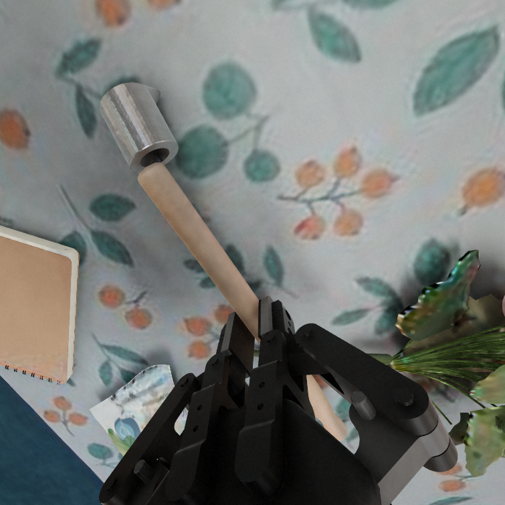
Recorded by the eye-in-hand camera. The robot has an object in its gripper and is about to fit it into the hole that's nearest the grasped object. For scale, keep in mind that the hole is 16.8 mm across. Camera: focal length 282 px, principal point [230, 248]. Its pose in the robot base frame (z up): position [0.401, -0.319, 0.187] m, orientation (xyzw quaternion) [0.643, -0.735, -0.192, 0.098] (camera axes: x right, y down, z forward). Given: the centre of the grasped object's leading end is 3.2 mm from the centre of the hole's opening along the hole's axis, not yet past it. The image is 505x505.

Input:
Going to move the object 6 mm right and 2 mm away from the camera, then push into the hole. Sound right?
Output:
No. Tilt the object's back end 8° left and 19° towards the camera, pivoting on its leading end. Then make that move, and guide it straight in.

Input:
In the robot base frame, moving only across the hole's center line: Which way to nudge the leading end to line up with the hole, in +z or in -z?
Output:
-z

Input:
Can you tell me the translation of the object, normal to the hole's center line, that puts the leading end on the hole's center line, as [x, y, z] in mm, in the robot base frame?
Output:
[0.6, -5.0, -4.0]

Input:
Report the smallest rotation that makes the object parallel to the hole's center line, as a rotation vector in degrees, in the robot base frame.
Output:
[-8, 19, 0]
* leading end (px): [146, 166]
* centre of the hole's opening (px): [155, 157]
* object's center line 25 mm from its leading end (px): [175, 206]
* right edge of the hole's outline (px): [169, 150]
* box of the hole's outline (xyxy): [140, 148, 169, 167]
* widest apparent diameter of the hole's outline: 32 px
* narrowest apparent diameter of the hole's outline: 14 px
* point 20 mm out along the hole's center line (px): [172, 190]
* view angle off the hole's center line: 65°
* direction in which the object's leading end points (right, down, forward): [-0.54, -0.79, -0.29]
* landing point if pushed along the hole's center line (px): [143, 161]
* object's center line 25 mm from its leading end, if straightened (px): [168, 208]
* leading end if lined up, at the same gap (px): [157, 163]
